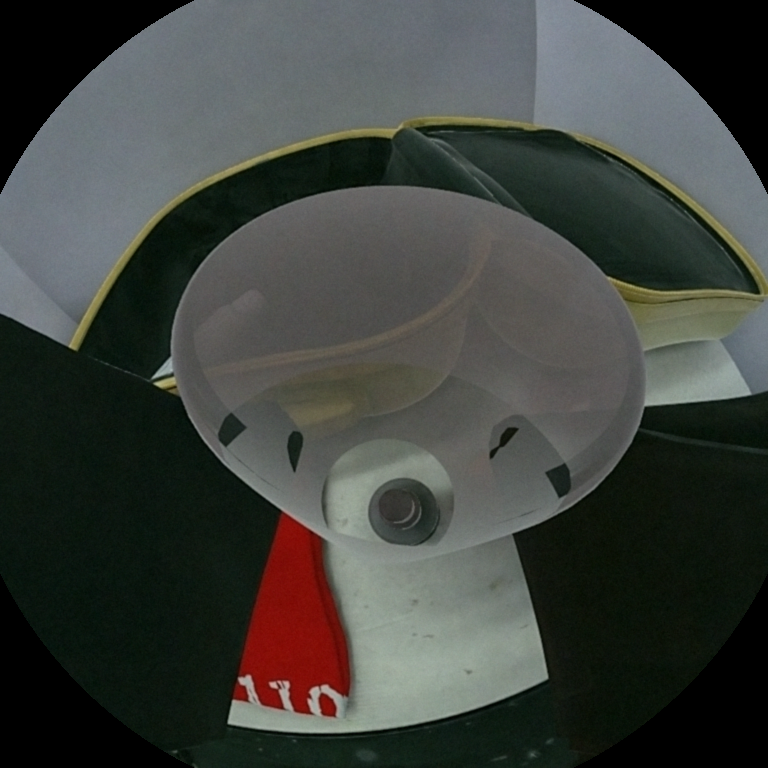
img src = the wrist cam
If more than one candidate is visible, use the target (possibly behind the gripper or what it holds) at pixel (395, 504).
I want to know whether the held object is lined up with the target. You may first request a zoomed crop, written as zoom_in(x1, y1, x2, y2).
zoom_in(220, 390, 440, 610)
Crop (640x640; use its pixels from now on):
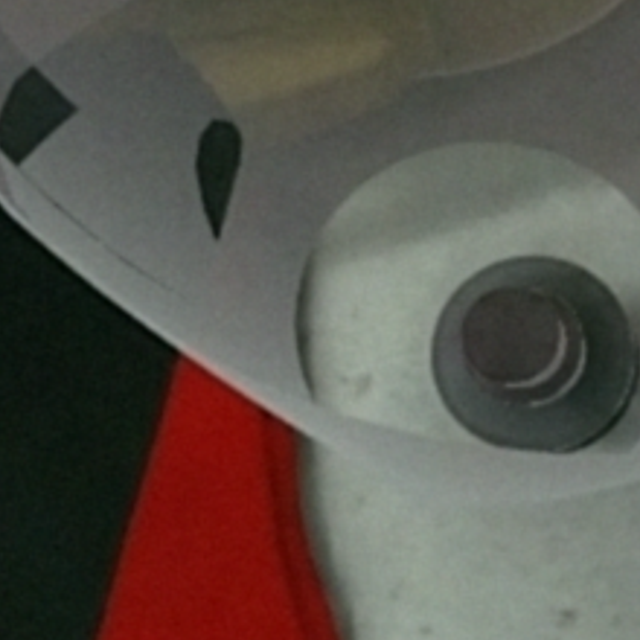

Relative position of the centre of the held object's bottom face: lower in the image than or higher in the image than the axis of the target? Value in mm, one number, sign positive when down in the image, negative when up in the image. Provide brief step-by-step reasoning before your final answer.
Leading end at (489, 316), target at (509, 333)
Gap along the axis ≈ 25.0 mm
Pushed straight on, it lands at (510, 334)
Its miss has a component of 0.7 px down in the image
Scale that way ≈ 6.26 px/mm
Offset = 0.7 / 6.26 = 0.1 mm
So: 0.1

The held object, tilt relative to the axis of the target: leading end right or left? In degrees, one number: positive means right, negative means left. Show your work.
Leading end at (489, 316)
50 mm back along its center line: (514, 159)
If it were straight, that would be at (400, 236)
The difference has a component of 111.7 px right
At about 13.46 px/mm, that's 111.7 / 13.46 = 8.3 mm
Its tail end leans asin(8.3 / 50) = 10° that way, so its leading end points left
So: -10

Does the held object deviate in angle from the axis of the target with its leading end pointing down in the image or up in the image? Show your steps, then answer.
Leading end at (489, 316)
50 mm back along its center line: (514, 159)
If it were straight, that would be at (400, 236)
The difference has a component of 77.5 px up in the image
At about 13.05 px/mm, that's 77.5 / 13.05 = 5.9 mm
Its tail end leans asin(5.9 / 50) = 7° that way, so its leading end points down in the image
So: Down
